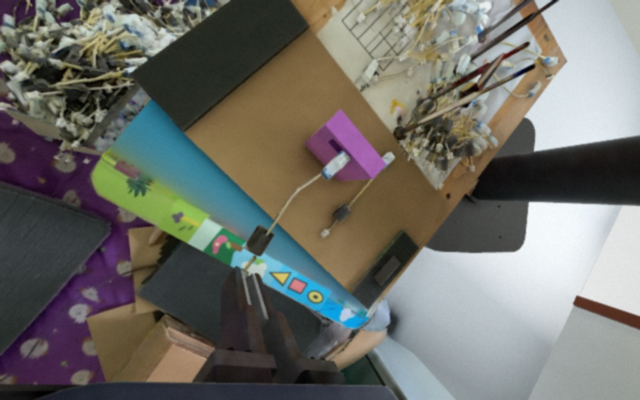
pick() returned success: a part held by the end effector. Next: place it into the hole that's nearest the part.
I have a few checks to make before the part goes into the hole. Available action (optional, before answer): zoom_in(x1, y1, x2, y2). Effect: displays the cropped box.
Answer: zoom_in(290, 120, 390, 220)
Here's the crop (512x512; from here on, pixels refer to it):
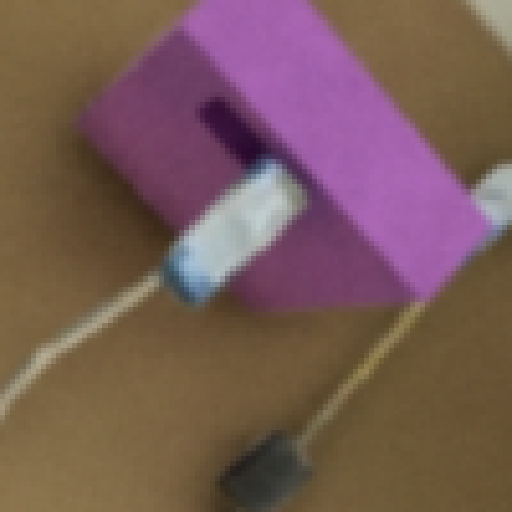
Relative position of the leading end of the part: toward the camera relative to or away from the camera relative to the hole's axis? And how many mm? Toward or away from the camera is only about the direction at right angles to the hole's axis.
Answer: Can't tell exactly from this view: probably between 12.0 mm toward and 1.0 mm toward. A closer look or another angle would help.
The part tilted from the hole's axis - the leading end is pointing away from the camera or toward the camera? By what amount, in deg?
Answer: Away, 1°
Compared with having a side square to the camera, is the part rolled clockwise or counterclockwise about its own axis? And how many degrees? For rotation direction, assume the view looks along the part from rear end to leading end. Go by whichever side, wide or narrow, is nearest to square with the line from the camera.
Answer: Unclear from this view: somewhere between 34° clockwise and 3° counterclockwise. A closer look or another angle would help.
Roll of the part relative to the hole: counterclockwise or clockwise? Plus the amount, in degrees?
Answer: Unclear from this view: probably between 0° and 37° counterclockwise. A closer look or another angle would help.
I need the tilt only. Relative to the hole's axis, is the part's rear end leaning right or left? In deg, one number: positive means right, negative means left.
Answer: 0
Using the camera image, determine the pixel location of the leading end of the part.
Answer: [281, 180]
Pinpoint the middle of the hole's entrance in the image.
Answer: [238, 139]
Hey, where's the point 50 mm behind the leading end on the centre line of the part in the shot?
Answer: [100, 380]
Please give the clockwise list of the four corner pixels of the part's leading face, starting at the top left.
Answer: [251, 165], [266, 151], [312, 197], [295, 208]
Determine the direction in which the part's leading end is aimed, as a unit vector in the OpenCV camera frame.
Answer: [0.66, -0.74, 0.16]
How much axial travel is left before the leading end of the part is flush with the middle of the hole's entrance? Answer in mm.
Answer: 2.0 mm
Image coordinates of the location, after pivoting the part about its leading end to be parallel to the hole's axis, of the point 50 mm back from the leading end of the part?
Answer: [98, 379]
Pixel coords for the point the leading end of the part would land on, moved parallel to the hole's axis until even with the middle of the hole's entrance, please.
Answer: [288, 173]
